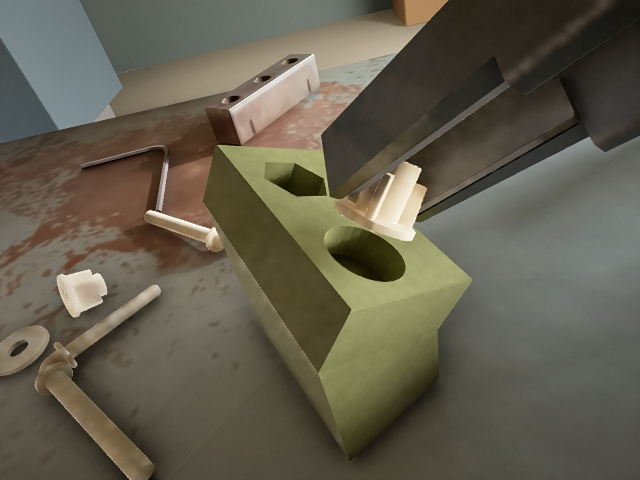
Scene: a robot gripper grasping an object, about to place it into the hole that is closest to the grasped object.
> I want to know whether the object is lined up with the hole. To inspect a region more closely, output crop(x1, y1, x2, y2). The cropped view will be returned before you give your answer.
crop(280, 110, 470, 300)
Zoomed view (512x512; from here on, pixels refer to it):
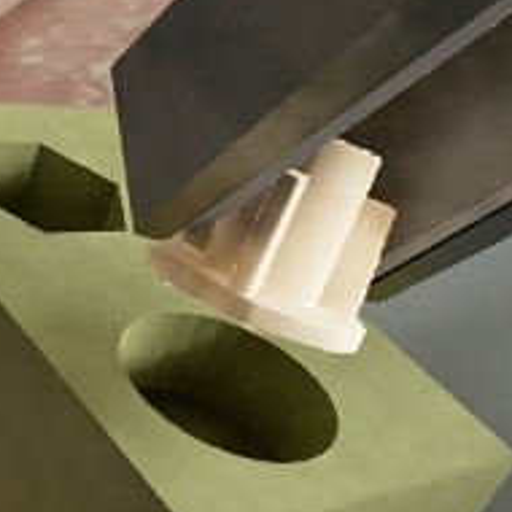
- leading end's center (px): [248, 303]
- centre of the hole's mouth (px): [230, 382]
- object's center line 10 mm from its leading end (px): [288, 213]
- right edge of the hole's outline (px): [337, 435]
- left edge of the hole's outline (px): [124, 330]
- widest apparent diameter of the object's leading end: 233 px
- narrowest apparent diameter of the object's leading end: 39 px
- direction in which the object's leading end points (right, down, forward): [-0.37, 0.89, 0.25]
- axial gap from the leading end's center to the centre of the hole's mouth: 8.7 mm
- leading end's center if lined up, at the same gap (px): [262, 317]
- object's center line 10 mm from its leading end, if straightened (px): [288, 221]
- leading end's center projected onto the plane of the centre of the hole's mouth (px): [216, 368]
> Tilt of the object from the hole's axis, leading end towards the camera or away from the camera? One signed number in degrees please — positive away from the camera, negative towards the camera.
-17
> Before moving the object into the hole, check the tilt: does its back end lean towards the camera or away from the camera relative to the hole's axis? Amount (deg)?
17° away
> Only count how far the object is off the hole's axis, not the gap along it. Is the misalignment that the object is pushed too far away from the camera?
Yes
